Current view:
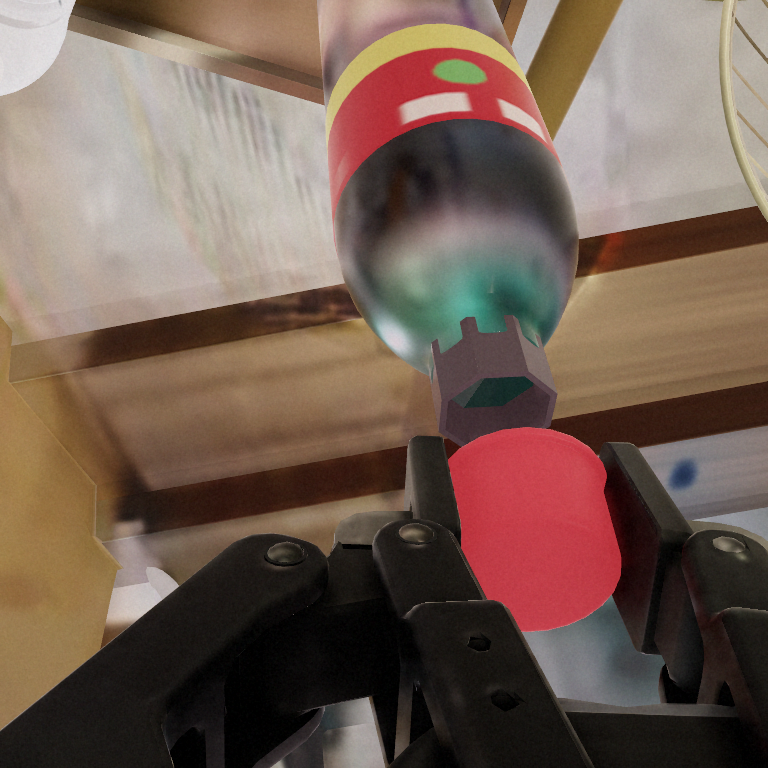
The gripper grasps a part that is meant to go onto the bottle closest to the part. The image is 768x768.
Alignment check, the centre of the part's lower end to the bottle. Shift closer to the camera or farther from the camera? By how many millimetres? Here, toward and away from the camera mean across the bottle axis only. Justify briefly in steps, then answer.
Leading end at (519, 493), bottle at (496, 413)
Gap along the axis ≈ 24.0 mm
Pushed straight on, it lands at (496, 401)
Its miss has a component of 12.3 px closer to the camera
Scale that way ≈ 3.2 px/mm
Offset = 12.3 / 3.2 = 3.8 mm
Answer: farther, 3.8 mm
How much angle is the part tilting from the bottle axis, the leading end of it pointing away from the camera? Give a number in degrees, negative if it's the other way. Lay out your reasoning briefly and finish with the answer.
If it were straight, the part would be seen about 54° from end-on
It's seen about 45° from end-on
Its rear end leans 54 - 45 = 9° closer to the camera, so its leading end points farther from the camera
Answer: 9
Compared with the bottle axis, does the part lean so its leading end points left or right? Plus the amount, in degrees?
right, 3°
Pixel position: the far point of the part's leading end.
(533, 551)
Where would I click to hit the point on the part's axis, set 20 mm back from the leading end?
(533, 575)
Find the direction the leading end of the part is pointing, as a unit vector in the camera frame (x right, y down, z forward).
[0.01, -0.60, 0.80]
